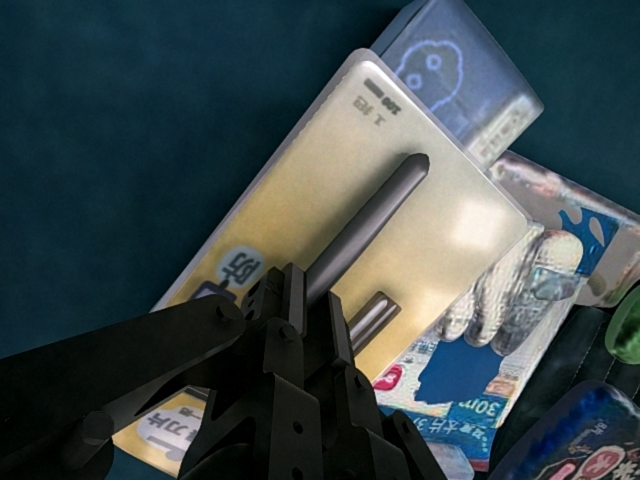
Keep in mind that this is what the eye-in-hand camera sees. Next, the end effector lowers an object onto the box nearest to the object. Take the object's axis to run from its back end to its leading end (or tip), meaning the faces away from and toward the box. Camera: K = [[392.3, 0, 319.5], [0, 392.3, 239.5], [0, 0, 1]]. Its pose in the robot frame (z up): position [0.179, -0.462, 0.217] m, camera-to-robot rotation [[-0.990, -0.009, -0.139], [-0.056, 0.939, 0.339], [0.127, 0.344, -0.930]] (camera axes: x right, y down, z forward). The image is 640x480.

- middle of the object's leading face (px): [293, 324]

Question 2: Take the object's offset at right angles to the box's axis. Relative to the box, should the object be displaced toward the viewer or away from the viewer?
Toward the viewer

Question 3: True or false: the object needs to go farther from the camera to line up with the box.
False
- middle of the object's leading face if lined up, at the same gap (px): [306, 310]

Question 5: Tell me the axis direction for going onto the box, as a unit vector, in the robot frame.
[0.00, 0.00, -1.00]
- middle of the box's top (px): [298, 267]
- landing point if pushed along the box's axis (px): [288, 279]
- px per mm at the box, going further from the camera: 1.8

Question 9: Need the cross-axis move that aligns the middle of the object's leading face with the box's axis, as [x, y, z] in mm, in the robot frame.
[-5.3, -6.7, 0.0]

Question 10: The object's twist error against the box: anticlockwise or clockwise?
The twist error is anticlockwise.

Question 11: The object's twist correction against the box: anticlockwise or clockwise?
The twist correction is clockwise.
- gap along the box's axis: 42.1 mm
